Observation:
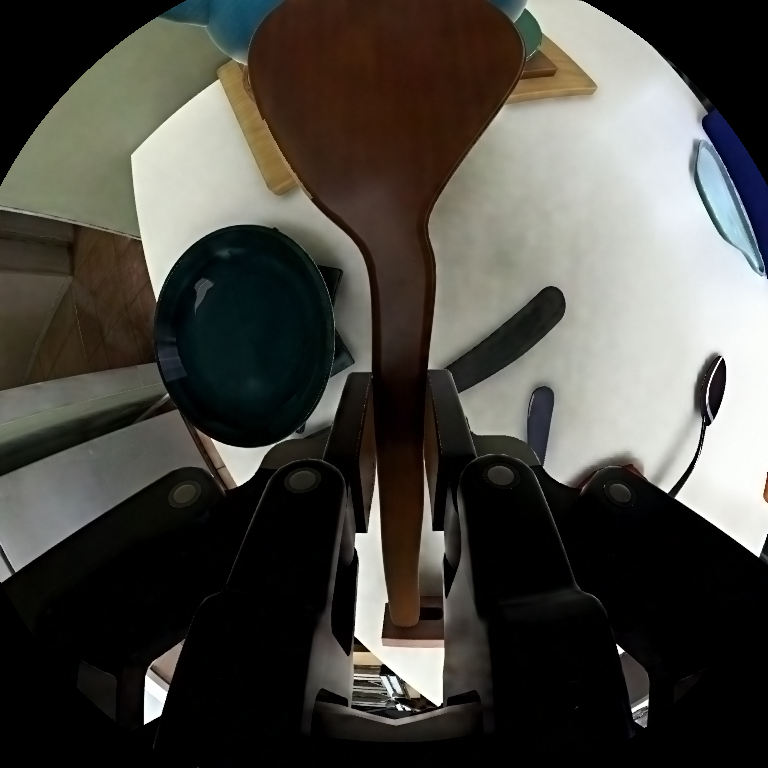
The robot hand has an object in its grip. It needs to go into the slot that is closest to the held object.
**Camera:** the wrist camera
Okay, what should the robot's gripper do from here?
Roll the object 3 degrees clockwise, as seen from its back end. Move the object 13.0 mm to the right and 9.5 mm further from the camera. Then slide it straight in.
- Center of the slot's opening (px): [425, 613]
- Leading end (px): [405, 623]
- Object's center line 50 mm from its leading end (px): [405, 597]
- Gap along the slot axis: 0.4 mm
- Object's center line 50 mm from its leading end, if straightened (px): [406, 597]
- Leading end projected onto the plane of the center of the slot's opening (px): [405, 623]
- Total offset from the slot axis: 16.1 mm
